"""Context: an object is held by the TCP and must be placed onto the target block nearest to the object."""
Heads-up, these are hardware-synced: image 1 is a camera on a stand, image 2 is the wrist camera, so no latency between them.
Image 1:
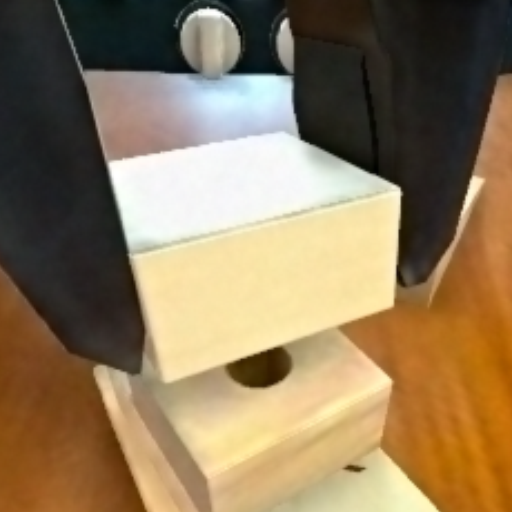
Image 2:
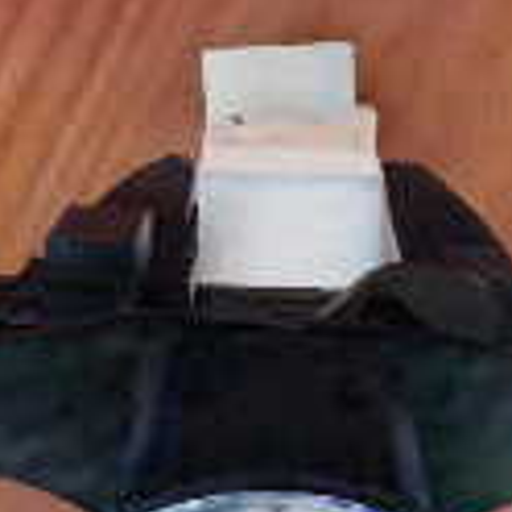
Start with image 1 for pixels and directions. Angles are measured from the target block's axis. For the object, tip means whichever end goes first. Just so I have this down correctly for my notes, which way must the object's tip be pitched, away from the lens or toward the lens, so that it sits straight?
Away
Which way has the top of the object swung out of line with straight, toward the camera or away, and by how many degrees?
Away from the camera, 8.0°
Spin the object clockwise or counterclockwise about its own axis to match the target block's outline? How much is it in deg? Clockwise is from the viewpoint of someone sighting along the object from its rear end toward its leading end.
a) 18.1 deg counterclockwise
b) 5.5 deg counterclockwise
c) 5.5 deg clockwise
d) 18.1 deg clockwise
b
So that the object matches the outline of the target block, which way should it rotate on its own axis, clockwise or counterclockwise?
counterclockwise
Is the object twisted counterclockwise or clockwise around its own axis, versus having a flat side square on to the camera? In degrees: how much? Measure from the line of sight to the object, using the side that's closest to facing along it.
19.9 deg counterclockwise
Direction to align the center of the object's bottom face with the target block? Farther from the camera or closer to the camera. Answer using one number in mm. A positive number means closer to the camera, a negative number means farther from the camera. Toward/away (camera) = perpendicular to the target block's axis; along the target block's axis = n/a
2
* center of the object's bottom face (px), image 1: (240, 291)
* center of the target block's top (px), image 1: (253, 361)
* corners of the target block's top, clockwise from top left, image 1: (115, 342), (286, 279), (396, 380), (205, 479)
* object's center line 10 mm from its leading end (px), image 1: (231, 221)
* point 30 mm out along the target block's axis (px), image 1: (243, 163)
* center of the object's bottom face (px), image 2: (287, 227)
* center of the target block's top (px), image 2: (286, 203)
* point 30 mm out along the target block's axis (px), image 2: (286, 233)
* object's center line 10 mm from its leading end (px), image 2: (287, 247)
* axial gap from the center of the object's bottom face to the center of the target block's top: 11 mm
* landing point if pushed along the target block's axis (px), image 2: (287, 217)
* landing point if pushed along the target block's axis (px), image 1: (244, 350)
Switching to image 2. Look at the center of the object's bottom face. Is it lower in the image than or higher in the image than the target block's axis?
lower
